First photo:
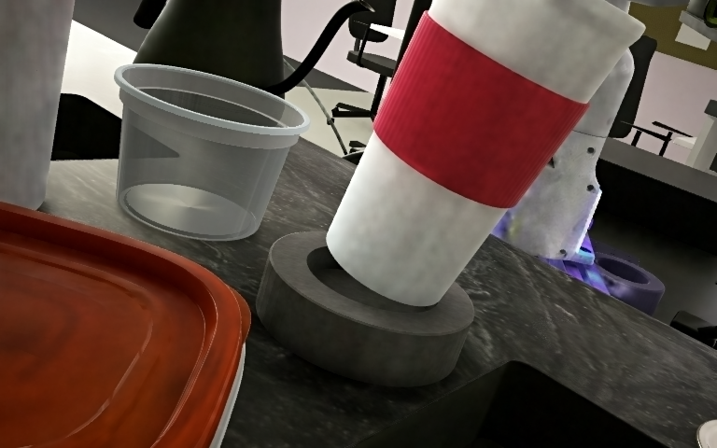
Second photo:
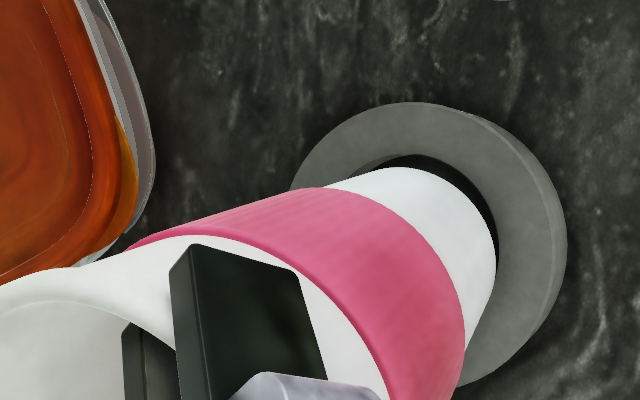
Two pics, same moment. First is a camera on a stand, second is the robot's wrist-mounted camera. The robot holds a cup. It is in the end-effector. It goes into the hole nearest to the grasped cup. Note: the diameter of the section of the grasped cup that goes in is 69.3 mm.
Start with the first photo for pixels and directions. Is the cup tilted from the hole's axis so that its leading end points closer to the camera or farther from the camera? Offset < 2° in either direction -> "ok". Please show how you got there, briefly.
Leading end at [384, 264]
50 mm back along its center line: [431, 184]
If it were straight, that would be at [414, 175]
The difference has a component of 1.3 px closer to the camera
At about 0.49 px/mm, that's 1.3 / 0.49 = 2.7 mm
Its tail end leans asin(2.7 / 50) = 3° that way, so its leading end points farther from the camera
Answer: Farther

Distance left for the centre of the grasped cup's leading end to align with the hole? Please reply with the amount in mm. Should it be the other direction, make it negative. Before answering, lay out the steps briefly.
Leading end at [384, 264], hole at [373, 277]
Gap along the axis ≈ 7.5 mm
Pushed straight in, it lands at [379, 277]
Its miss has a component of 6.3 px right
Scale that way ≈ 1.93 px/mm
Offset = 6.3 / 1.93 = 3.3 mm
Answer: 3.3

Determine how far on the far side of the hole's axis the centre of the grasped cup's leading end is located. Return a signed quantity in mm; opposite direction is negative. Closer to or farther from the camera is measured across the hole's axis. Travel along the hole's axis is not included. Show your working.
The first photo: leading end at [384, 264], hole at [373, 277]
The second photo: leading end at [404, 256], hole at [404, 247]
Let g be the gap along the axis, d the offset away from the first photo's camera, and s the offset to the right in the first photo
s ≈ 3.3 mm
In the first photo it looks 7.7 mm out along the axis: 0.92 g + 0.38 d = 7.7
In the second photo it looks 0.8 mm out along the axis: 0.36 g - 0.93 d - 0.02 s = 0.8
Solving: g = 7.5 mm, d = 2.0 mm
Answer: 2.0

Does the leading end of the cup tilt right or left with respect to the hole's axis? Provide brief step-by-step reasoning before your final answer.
Leading end at [384, 264]
50 mm back along its center line: [431, 184]
If it were straight, that would be at [414, 175]
The difference has a component of 19.2 px right
At about 2.03 px/mm, that's 19.2 / 2.03 = 9.5 mm
Its tail end leans asin(9.5 / 50) = 11° that way, so its leading end points left
Answer: Left
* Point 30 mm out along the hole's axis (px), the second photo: [374, 254]
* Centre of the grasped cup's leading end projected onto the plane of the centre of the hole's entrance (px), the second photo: [411, 254]

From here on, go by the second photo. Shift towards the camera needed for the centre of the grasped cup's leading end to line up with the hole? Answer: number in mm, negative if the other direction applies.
-1.9
